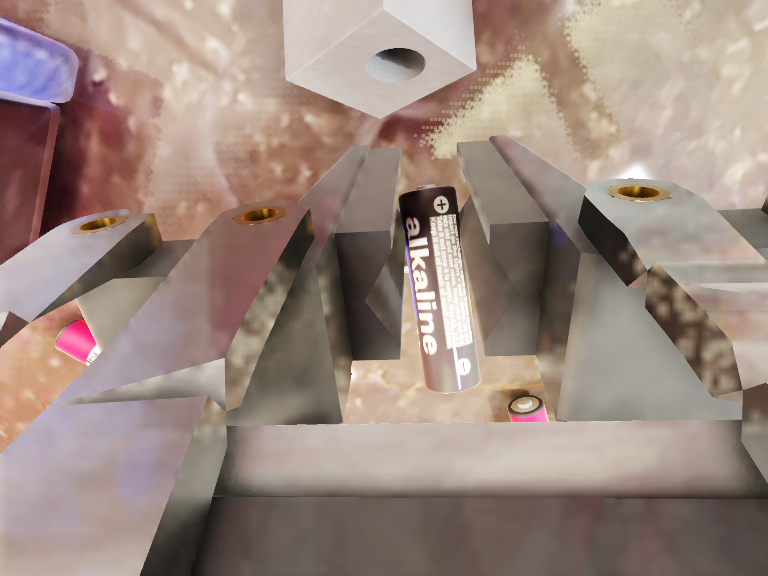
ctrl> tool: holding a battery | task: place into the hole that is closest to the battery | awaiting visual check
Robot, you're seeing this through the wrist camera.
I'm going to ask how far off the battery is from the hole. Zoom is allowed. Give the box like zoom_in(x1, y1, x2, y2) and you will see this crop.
zoom_in(250, 0, 670, 420)
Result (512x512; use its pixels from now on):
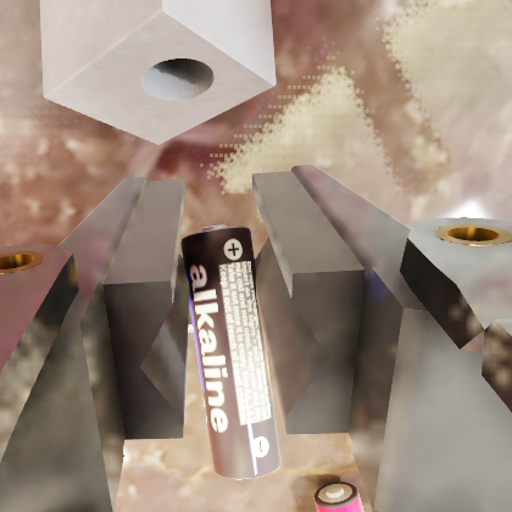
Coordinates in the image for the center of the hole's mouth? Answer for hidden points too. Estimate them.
(177, 81)
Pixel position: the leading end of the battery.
(213, 226)
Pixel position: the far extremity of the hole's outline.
(179, 100)
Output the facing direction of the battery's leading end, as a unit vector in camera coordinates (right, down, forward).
[-0.15, -0.98, -0.09]
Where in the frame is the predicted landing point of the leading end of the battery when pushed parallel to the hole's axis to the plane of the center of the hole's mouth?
(204, 80)
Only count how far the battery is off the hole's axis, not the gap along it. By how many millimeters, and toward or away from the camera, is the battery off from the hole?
0.7 mm away from the camera.
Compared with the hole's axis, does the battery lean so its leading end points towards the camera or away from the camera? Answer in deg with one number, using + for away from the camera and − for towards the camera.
-10
